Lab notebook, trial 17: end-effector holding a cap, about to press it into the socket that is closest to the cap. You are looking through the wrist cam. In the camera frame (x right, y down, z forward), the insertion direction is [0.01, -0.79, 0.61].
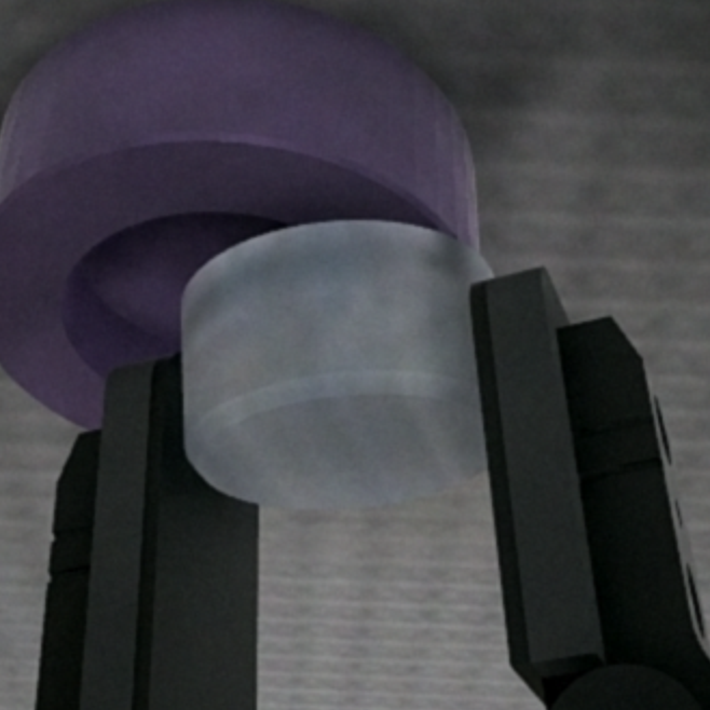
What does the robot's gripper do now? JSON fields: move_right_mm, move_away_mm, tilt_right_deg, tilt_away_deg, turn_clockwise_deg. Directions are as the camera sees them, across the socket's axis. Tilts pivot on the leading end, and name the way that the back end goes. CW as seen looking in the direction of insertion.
{"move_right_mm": -11.4, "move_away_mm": 8.9, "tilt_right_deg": -6, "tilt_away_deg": -12, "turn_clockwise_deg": 0}
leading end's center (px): (338, 303)
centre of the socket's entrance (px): (226, 326)
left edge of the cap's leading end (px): (181, 308)
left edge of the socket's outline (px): (61, 316)
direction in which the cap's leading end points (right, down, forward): [-0.08, -0.90, 0.43]
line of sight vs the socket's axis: 51°
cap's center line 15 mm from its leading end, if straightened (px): (335, 426)
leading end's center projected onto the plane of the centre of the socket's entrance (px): (339, 277)
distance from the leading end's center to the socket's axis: 14 mm
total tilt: 13°
